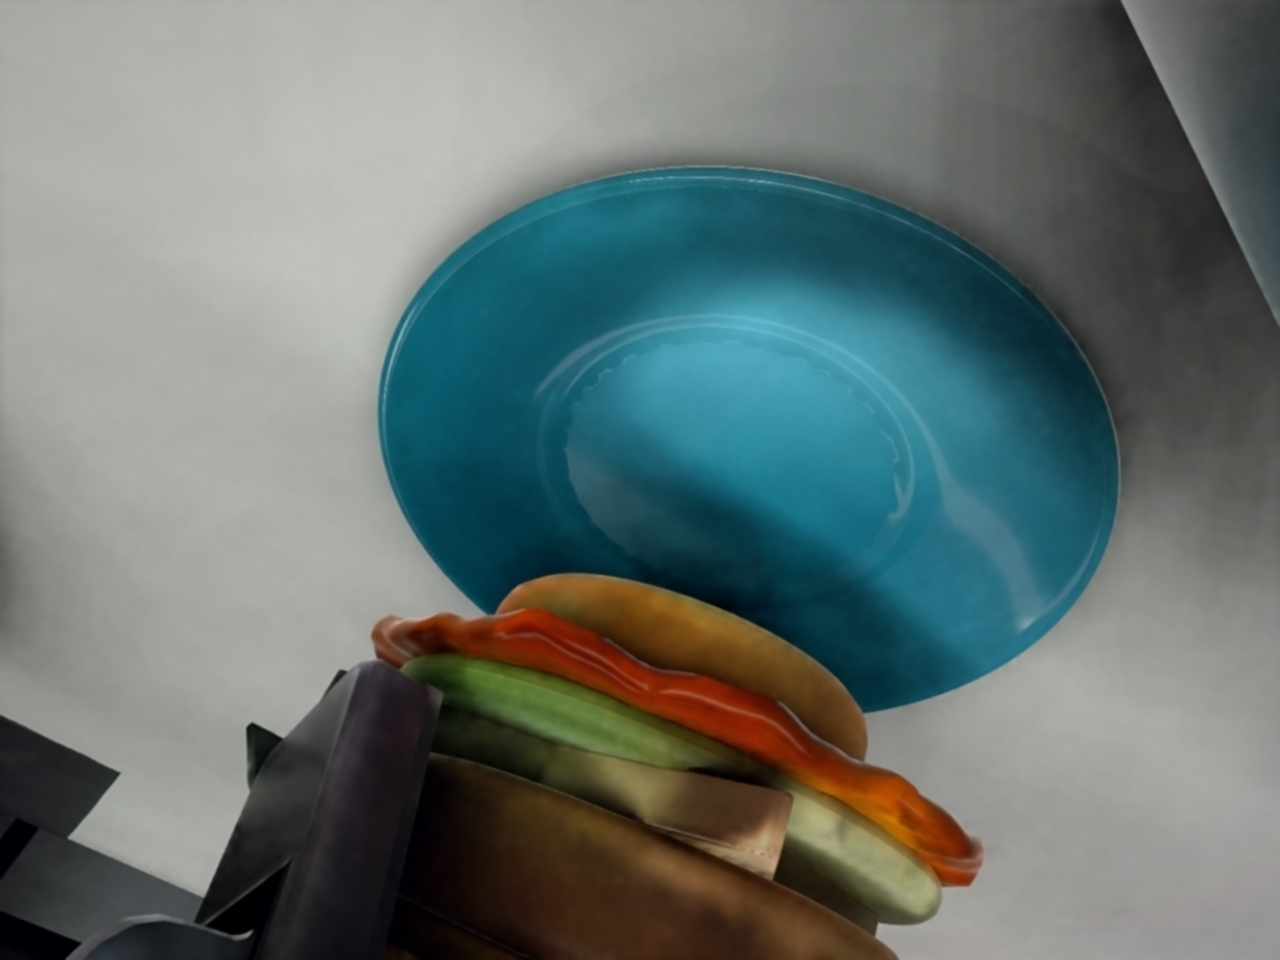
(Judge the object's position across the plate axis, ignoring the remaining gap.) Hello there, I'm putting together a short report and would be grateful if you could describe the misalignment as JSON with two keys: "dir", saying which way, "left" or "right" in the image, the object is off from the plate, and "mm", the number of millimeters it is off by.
{"dir": "left", "mm": 0.7}
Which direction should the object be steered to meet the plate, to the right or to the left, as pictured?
It should be steered to the right.
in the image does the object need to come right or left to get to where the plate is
right
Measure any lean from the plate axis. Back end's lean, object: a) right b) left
b
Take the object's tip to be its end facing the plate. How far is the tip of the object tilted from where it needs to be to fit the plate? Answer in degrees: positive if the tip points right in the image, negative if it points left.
+7.0°
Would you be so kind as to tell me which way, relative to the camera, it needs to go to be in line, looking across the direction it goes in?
Toward the camera
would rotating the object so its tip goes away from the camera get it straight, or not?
yes
